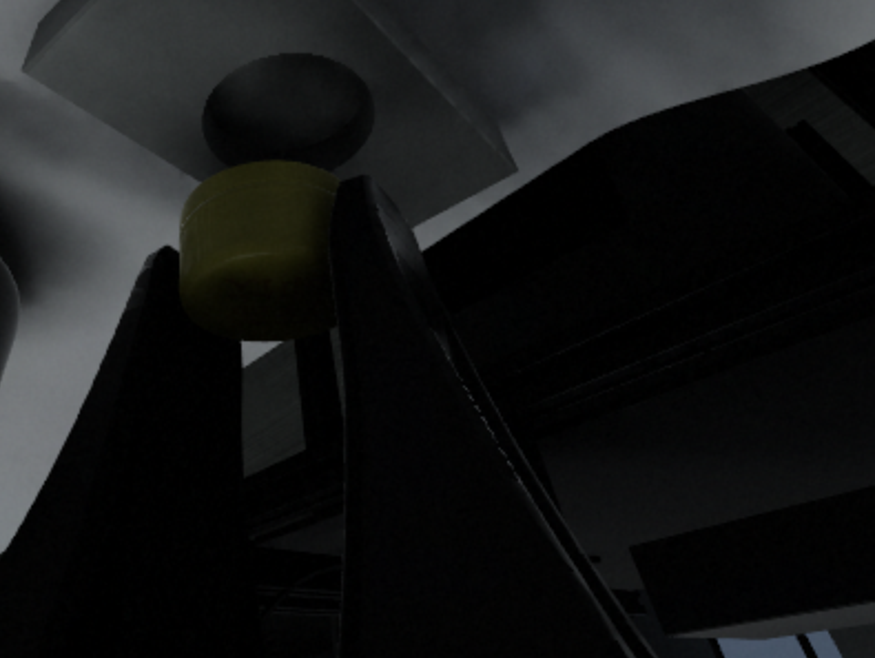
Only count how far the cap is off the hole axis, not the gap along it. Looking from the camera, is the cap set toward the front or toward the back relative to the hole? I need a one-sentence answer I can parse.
It is set toward the back.
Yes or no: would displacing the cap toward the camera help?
Yes
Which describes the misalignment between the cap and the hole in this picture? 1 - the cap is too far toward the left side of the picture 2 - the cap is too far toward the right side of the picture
1
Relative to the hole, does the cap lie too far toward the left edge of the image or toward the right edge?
It lies too far toward the left edge.
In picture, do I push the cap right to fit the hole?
Yes
